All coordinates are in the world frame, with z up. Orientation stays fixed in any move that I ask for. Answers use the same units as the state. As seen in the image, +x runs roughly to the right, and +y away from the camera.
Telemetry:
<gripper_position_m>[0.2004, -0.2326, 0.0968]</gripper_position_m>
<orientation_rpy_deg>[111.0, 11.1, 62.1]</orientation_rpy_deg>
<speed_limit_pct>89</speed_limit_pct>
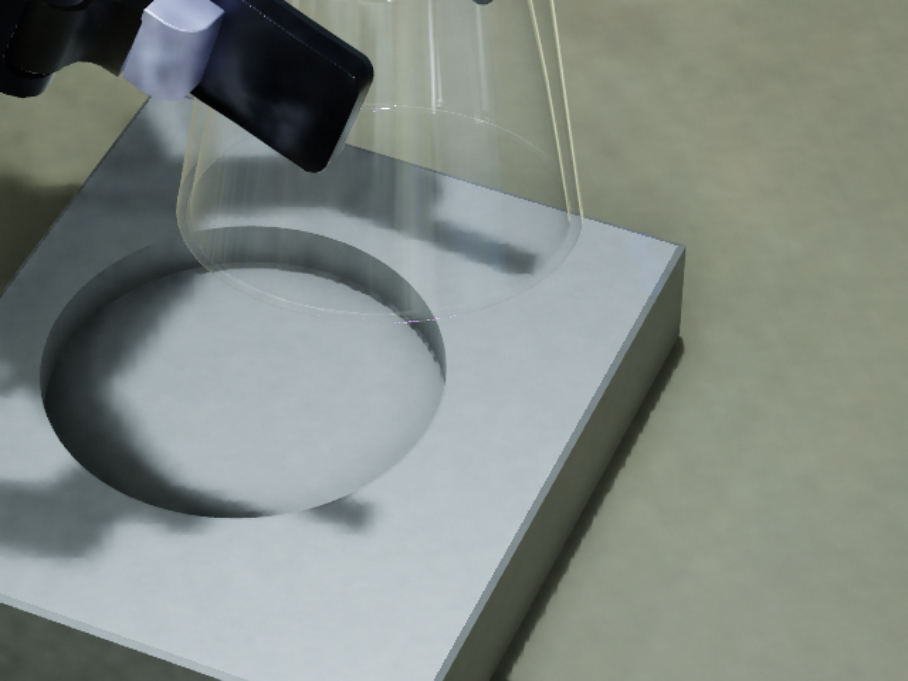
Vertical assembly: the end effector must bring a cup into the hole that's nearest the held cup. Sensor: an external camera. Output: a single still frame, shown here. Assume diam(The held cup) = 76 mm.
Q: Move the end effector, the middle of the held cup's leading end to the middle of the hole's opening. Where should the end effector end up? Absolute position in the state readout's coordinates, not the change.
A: [0.1736, -0.2391, 0.0625]

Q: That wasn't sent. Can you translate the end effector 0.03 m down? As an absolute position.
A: [0.2004, -0.2326, 0.0668]
